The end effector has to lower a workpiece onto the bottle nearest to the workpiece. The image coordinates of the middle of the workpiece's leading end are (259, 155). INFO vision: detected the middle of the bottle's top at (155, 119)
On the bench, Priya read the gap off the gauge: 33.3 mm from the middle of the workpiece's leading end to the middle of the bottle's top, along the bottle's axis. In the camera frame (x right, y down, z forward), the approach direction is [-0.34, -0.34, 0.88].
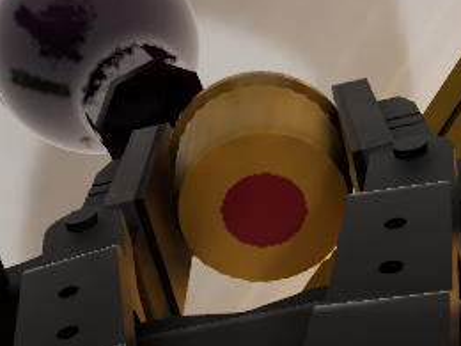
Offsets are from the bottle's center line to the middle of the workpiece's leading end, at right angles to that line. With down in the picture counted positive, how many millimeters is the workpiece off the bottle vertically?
-2 mm
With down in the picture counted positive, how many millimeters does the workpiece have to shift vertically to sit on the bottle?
2 mm
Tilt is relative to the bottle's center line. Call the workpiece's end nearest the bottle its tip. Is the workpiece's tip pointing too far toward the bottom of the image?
No
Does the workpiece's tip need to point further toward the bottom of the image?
Yes
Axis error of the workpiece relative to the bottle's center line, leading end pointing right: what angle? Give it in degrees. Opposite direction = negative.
+18
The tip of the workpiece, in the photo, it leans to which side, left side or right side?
right
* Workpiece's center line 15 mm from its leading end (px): (263, 195)
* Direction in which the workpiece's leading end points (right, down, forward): [-0.03, -0.47, 0.88]
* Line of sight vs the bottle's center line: 22°
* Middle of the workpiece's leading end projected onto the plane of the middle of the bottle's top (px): (206, 105)
